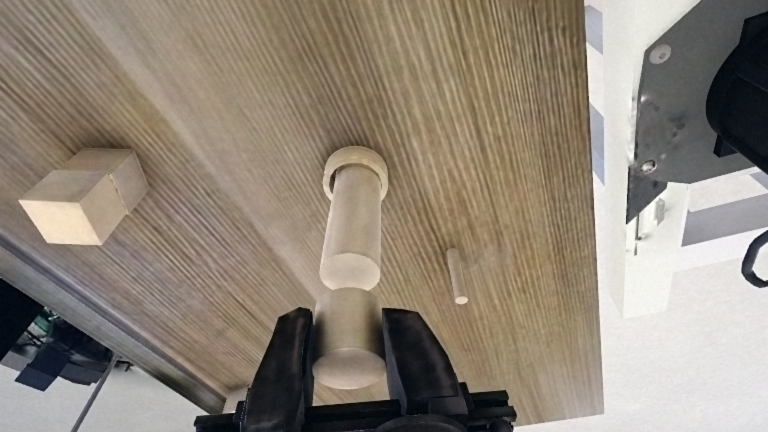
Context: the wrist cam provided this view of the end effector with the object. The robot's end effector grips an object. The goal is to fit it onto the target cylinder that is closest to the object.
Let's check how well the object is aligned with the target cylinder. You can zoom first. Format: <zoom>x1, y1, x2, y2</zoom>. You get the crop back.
<zoom>220, 210, 410, 400</zoom>
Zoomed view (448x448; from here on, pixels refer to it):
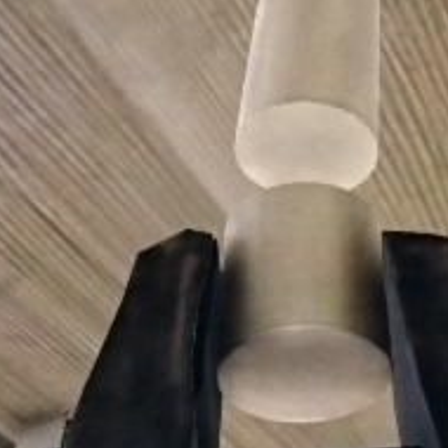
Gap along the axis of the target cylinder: 18.3 mm
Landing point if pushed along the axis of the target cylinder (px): x=308, y=158
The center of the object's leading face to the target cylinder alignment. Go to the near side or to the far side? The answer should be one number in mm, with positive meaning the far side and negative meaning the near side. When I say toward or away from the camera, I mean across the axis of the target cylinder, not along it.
-1.7
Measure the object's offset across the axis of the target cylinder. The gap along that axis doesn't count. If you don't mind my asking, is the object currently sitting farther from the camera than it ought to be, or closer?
farther
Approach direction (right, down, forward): [-0.01, -0.64, 0.77]
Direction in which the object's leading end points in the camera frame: [-0.09, -0.63, 0.77]
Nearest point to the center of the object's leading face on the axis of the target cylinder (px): x=300, y=227
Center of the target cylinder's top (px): x=306, y=152
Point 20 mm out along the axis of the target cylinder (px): x=300, y=235
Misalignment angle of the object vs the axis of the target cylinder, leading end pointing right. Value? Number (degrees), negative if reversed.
-4
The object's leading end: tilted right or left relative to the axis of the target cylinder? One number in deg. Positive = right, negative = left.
-4
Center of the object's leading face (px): x=303, y=233
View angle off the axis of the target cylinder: 49 degrees
